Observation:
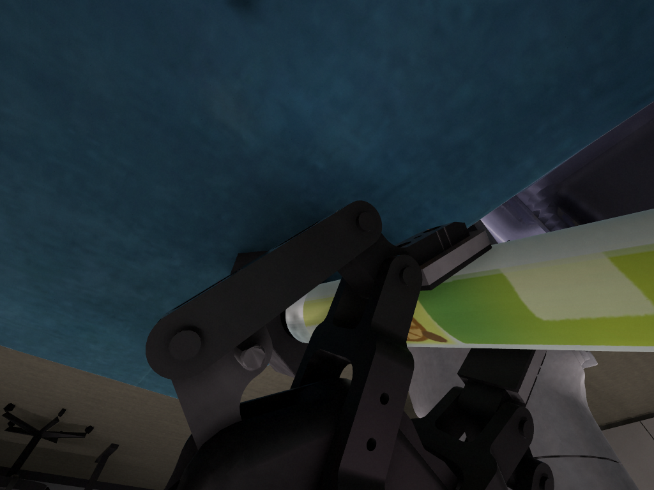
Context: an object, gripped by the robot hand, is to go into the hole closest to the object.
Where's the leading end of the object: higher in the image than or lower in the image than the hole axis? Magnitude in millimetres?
1 mm lower
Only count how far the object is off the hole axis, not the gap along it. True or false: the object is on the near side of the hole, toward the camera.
True
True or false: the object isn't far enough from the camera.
True
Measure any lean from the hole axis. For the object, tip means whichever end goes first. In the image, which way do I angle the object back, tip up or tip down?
Tip up
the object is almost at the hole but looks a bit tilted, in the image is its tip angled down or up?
its tip is angled down.
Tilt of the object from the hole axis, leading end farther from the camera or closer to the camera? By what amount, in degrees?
3 deg closer
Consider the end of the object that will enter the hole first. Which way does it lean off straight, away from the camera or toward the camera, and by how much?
Toward the camera, 3°
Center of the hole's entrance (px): (302, 313)
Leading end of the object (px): (306, 315)
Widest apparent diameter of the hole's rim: 51 px
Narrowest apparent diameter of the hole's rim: 42 px
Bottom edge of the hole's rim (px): (302, 339)
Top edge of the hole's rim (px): (302, 288)
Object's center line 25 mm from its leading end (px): (330, 312)
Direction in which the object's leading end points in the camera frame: [-0.64, 0.24, 0.73]
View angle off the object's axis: 36 deg
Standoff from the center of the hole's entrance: 18 mm
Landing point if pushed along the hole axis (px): (293, 315)
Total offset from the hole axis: 8 mm
